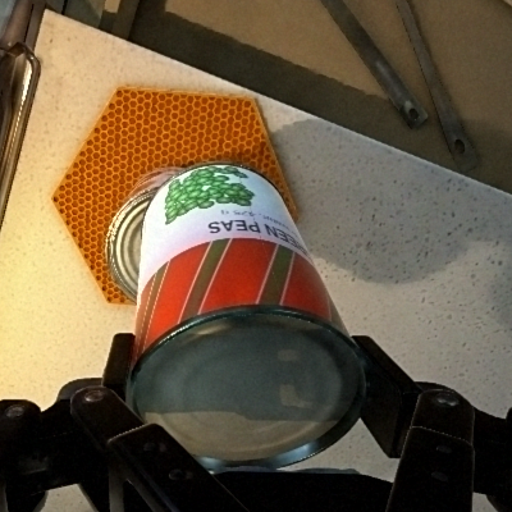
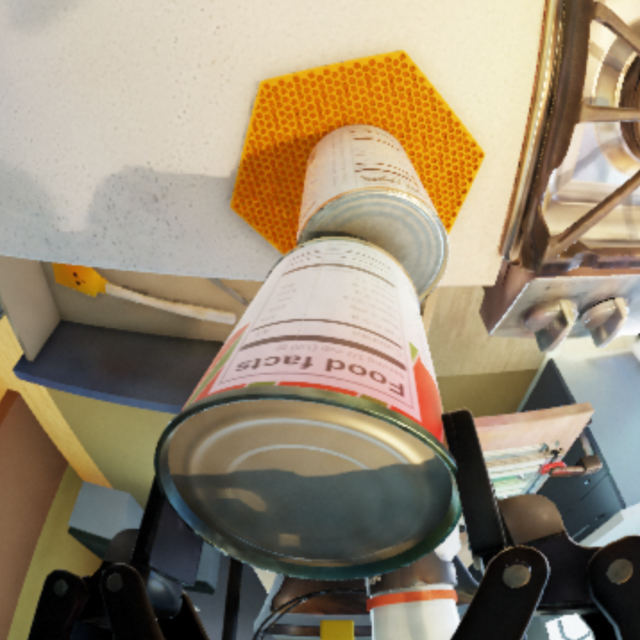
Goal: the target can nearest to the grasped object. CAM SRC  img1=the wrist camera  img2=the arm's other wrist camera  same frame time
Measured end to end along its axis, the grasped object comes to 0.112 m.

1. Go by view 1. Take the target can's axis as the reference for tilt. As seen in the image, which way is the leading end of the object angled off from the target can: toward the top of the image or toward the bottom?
top

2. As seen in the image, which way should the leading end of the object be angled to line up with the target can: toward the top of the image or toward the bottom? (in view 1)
bottom

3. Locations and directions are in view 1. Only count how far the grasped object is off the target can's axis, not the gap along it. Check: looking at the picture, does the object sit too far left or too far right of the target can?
Too far right

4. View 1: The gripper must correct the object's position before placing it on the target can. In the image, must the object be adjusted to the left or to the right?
To the left

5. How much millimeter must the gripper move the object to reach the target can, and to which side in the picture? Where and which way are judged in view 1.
21.8 mm to the left

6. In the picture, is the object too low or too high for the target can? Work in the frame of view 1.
It's too high in the picture.

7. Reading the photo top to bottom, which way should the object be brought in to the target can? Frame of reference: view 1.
Toward the bottom
